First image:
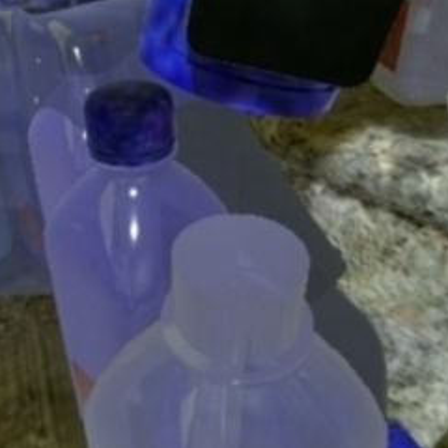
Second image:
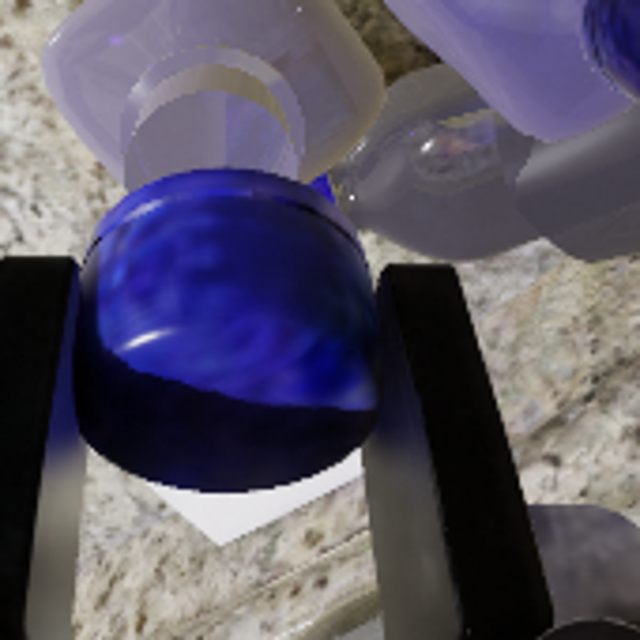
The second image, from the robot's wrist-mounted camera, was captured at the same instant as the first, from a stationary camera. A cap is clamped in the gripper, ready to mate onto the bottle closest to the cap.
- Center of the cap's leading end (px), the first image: [235, 73]
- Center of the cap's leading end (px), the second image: [224, 281]
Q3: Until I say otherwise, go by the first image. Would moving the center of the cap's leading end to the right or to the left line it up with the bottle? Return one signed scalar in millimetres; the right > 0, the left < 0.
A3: 2.1
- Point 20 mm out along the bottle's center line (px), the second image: [210, 235]
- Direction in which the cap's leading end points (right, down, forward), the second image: [-0.03, -0.59, 0.81]
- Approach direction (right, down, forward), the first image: [0.04, 0.85, 0.53]
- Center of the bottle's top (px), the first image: [238, 252]
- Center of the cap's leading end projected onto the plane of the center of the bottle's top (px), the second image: [222, 163]
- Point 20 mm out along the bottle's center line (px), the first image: [244, 159]
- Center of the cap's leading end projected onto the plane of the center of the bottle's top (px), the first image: [227, 247]
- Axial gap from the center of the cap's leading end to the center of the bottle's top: 34.5 mm
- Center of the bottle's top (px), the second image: [211, 175]
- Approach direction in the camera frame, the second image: [-0.04, -0.36, 0.93]
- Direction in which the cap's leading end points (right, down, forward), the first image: [-0.22, 0.83, 0.52]
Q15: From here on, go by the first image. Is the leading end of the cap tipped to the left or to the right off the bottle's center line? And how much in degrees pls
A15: Left, 15°
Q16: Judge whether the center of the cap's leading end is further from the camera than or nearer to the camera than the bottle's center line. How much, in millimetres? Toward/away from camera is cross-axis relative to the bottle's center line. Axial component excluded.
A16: Further, 1.3 mm
